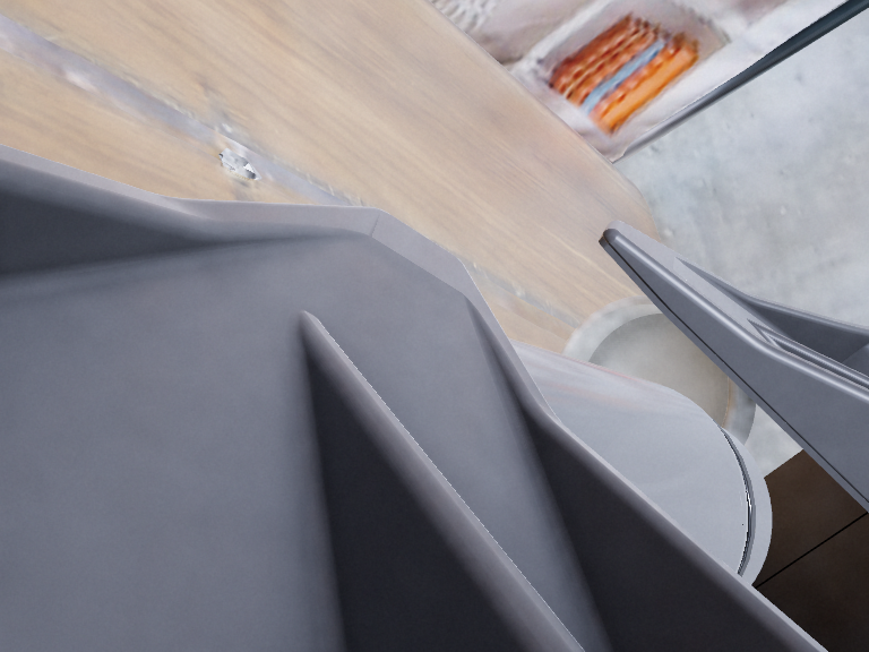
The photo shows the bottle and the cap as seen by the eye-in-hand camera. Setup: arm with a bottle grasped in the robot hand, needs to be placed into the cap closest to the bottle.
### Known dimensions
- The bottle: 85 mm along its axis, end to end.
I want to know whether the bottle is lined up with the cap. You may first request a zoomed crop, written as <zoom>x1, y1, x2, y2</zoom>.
<zoom>339, 122, 869, 652</zoom>
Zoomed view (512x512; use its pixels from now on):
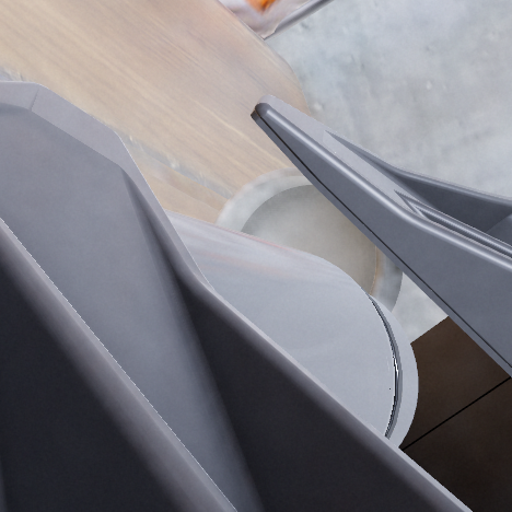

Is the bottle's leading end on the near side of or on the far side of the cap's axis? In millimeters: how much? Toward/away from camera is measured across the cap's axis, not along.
Near side, 18 mm

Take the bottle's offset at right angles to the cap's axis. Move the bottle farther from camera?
Yes

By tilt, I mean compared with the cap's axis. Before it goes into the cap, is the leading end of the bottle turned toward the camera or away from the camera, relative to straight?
toward

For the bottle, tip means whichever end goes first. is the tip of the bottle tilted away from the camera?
no
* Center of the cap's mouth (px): (288, 260)
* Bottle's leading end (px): (321, 379)
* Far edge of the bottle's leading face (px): (239, 357)
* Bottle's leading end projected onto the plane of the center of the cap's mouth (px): (365, 383)
